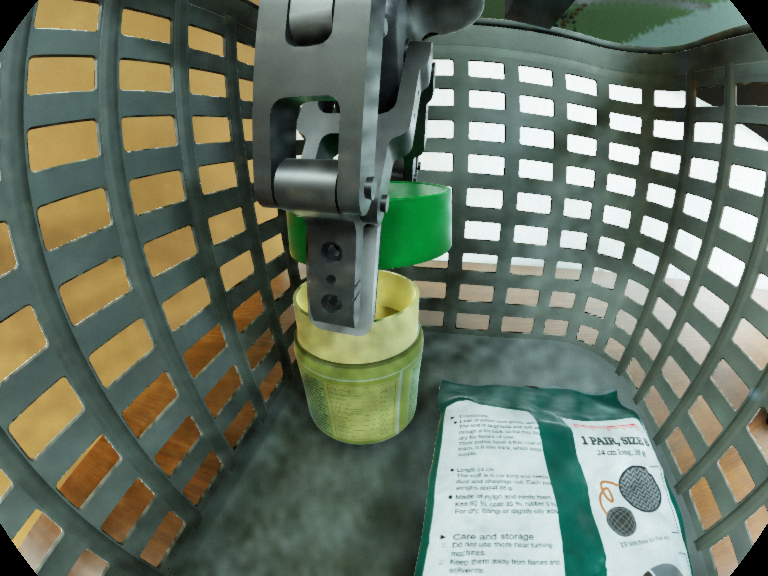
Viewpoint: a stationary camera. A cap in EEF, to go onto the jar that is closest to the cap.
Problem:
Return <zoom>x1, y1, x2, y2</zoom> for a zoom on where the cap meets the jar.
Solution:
<zoom>190, 130, 500, 440</zoom>
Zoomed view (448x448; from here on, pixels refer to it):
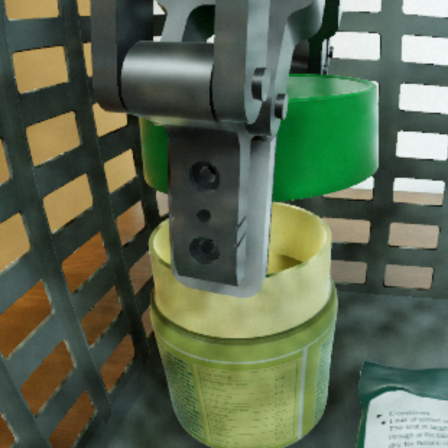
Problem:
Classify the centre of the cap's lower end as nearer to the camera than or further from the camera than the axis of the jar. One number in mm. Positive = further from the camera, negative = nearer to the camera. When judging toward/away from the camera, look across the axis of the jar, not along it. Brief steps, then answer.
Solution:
Bottom at (261, 161), jar at (239, 233)
Gap along the axis ≈ 27.4 mm
Pushed straight on, it lands at (263, 244)
Its miss has a component of 12.3 px nearer to the camera
Scale that way ≈ 1.34 px/mm
Offset = 12.3 / 1.34 = 9.2 mm
Final answer: -9.2
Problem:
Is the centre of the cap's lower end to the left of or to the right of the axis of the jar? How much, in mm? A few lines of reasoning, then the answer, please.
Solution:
Bottom at (261, 161), jar at (239, 233)
Gap along the axis ≈ 27.4 mm
Pushed straight on, it lands at (263, 244)
Its miss has a component of 22.9 px to the right
Scale that way ≈ 3.06 px/mm
Offset = 22.9 / 3.06 = 7.5 mm
Final answer: 7.5 mm right
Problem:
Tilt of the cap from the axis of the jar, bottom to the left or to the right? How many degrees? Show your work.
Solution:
Bottom at (261, 161)
10 mm back along its center line: (259, 127)
If it were straight, that would be at (260, 127)
The difference has a component of 1.0 px to the left
At about 3.48 px/mm, that's 1.0 / 3.48 = 0.3 mm
Its top leans asin(0.3 / 10) = 2° that way, so its bottom points to the right
Final answer: 2 deg right
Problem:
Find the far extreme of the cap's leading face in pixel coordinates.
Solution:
(257, 135)
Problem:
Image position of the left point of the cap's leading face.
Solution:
(146, 169)
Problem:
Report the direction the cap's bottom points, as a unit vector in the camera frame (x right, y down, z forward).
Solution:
[0.04, 0.91, 0.42]
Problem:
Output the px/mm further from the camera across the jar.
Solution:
1.3
